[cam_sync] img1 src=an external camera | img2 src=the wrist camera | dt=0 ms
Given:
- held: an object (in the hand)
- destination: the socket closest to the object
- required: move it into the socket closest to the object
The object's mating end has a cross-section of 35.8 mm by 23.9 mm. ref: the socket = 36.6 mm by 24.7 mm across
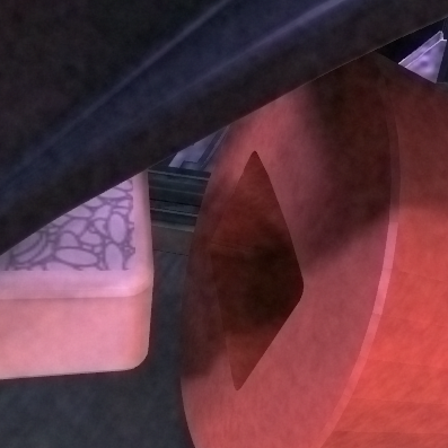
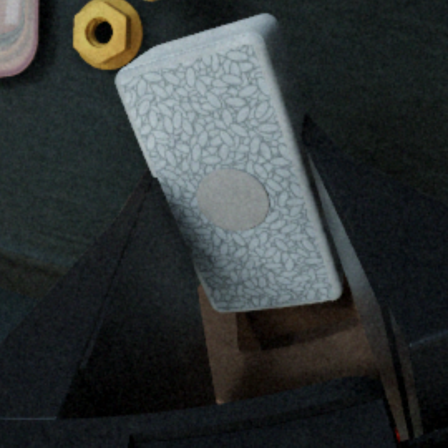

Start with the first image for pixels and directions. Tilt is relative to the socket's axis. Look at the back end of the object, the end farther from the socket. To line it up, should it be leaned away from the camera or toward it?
Toward it
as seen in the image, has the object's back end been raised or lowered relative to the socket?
it's been lowered.
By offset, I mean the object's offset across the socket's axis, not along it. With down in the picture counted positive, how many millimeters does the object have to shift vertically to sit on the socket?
2 mm
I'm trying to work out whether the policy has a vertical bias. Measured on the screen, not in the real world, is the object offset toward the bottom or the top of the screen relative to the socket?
Top
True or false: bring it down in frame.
True
